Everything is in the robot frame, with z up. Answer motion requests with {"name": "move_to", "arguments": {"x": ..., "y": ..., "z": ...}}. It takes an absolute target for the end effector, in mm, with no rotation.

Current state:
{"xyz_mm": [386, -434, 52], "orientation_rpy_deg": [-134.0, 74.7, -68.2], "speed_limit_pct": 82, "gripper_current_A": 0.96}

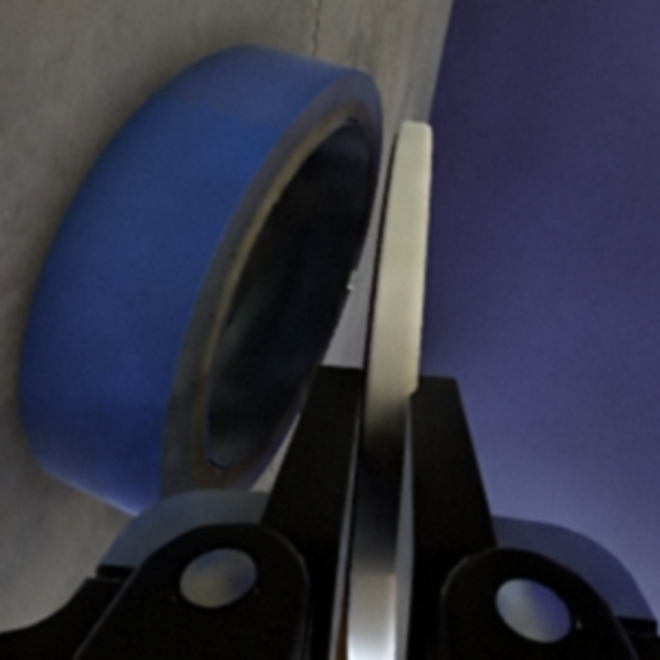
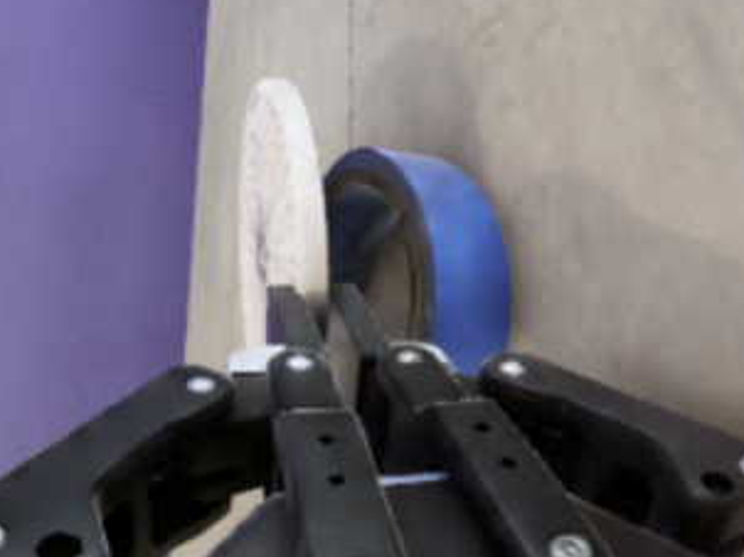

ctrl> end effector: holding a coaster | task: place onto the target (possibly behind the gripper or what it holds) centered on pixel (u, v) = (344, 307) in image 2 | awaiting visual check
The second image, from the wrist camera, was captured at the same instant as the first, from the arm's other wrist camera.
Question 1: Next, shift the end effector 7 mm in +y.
{"name": "move_to", "arguments": {"x": 386, "y": -427, "z": 52}}
